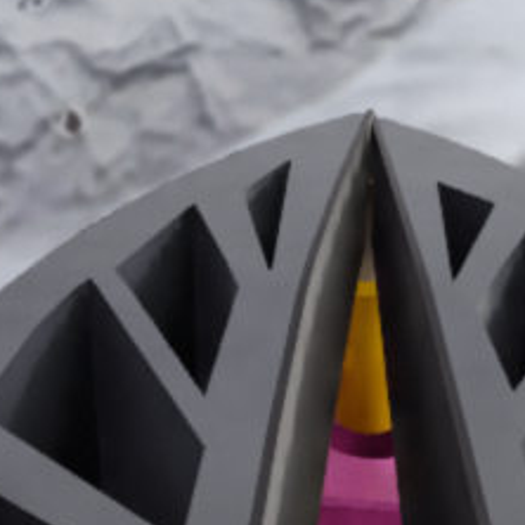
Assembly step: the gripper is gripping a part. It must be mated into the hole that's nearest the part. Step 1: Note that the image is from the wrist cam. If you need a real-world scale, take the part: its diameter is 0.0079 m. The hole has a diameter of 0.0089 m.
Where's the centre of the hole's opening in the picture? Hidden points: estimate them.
[362, 440]

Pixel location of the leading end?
[369, 407]

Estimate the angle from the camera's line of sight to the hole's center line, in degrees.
70

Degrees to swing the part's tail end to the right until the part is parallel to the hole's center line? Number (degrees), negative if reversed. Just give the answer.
7

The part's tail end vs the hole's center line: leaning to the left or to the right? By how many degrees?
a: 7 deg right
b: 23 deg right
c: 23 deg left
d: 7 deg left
d

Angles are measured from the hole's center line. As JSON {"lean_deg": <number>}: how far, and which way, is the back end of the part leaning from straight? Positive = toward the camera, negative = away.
{"lean_deg": 22}

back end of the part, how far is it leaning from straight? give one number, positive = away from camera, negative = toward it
-22°

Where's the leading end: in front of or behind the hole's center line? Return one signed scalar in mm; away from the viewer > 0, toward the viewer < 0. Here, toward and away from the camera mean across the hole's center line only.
2

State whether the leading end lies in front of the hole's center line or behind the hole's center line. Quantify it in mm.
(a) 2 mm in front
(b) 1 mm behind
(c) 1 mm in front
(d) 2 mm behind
d

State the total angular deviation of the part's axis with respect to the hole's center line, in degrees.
23
